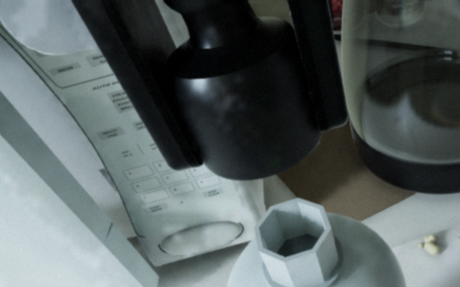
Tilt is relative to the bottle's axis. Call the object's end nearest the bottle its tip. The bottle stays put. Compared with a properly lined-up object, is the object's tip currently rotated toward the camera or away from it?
The tip is rotated 5.5° toward the camera.
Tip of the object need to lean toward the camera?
No
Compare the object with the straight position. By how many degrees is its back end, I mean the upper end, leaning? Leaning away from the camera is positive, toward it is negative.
+5.5°
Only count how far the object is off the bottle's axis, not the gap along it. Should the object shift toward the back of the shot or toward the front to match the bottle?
Toward the back
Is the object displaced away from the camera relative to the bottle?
No
